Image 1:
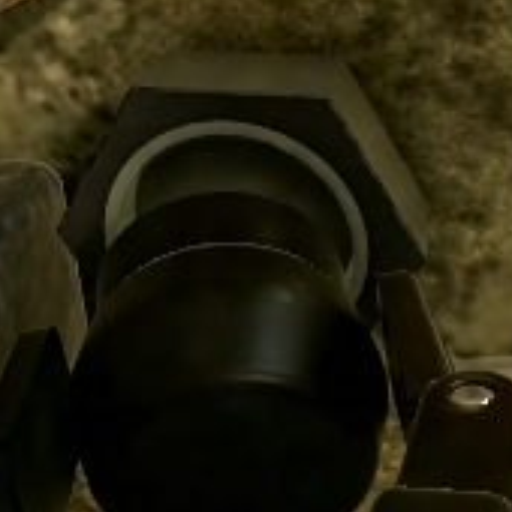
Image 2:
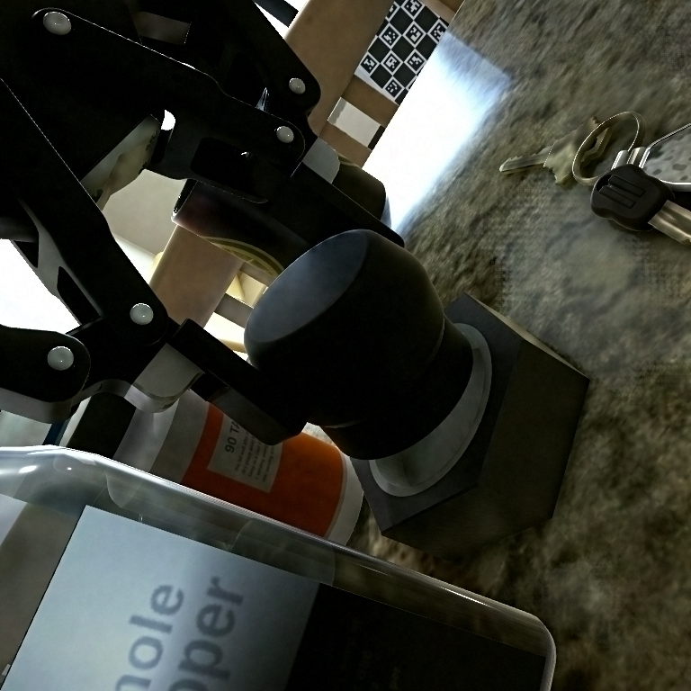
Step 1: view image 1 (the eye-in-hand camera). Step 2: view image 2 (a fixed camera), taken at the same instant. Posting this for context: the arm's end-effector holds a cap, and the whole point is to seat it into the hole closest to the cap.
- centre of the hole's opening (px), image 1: (231, 245)
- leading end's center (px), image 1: (220, 290)
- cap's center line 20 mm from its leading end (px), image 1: (226, 369)
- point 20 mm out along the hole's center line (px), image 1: (209, 298)
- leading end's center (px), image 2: (399, 389)
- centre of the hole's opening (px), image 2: (424, 406)
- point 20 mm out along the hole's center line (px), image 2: (370, 378)
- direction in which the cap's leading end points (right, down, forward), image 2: [0.60, 0.65, 0.46]
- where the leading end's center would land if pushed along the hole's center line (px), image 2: (430, 405)
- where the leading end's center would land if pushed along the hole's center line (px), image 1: (233, 260)

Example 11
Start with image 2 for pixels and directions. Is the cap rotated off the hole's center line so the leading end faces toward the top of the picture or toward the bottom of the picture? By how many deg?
down, 17.2°

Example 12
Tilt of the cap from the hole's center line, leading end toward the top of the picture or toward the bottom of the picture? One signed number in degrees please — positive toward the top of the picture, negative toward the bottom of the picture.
-17.2

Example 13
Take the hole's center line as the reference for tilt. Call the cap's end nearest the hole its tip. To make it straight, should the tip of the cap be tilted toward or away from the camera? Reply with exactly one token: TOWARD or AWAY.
TOWARD

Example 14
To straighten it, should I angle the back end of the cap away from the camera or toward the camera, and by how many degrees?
Away from the camera, 6.5 degrees

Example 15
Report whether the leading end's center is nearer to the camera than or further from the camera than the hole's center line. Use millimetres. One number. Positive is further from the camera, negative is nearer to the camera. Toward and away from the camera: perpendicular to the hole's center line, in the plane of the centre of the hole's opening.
-3.2

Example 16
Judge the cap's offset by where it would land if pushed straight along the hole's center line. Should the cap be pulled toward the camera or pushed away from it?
pushed

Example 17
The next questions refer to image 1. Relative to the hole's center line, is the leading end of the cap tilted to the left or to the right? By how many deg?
left, 17.9°

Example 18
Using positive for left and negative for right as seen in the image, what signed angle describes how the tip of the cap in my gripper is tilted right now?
17.9°

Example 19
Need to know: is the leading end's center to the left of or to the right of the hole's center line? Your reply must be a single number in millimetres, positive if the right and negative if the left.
1.4
